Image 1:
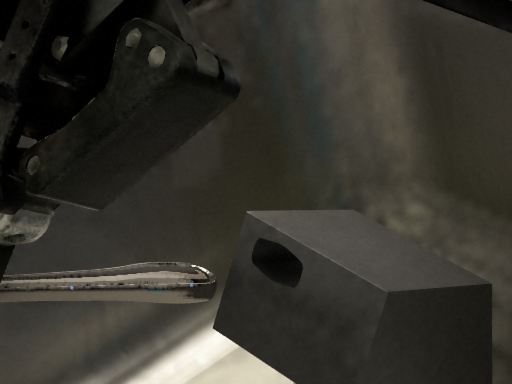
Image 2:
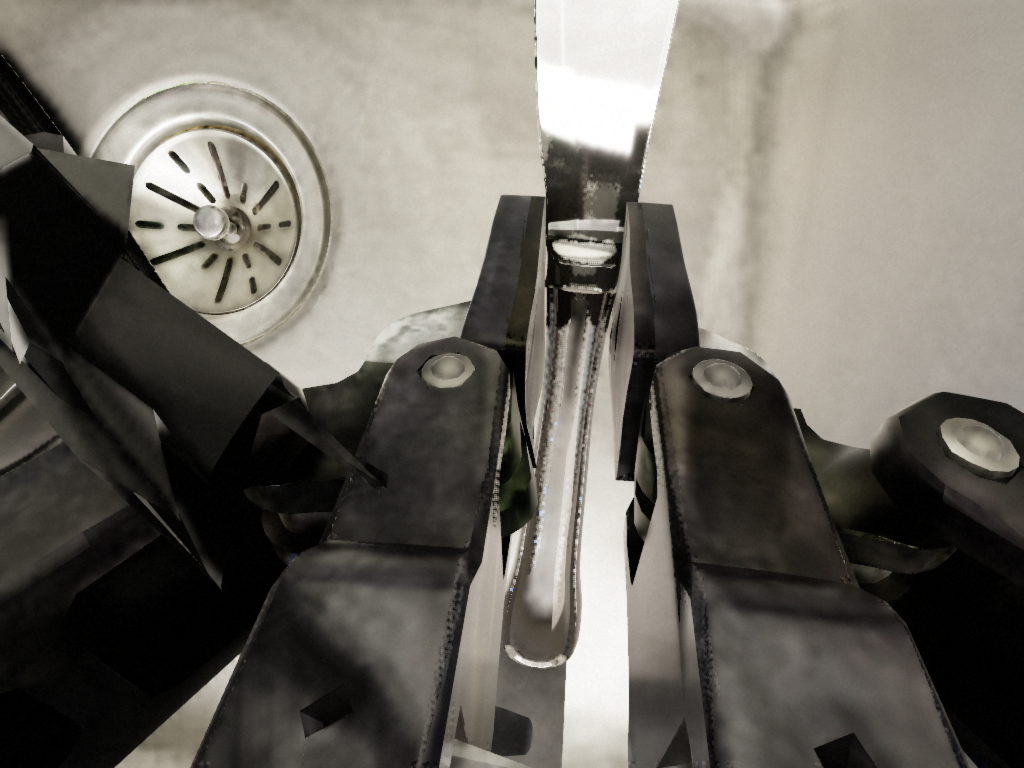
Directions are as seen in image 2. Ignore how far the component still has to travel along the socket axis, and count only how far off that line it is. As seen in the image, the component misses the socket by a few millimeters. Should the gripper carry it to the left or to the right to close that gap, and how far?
To the left, 11 mm
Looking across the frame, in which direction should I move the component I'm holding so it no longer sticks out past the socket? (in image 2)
To the left.
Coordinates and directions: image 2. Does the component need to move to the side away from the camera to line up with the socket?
No
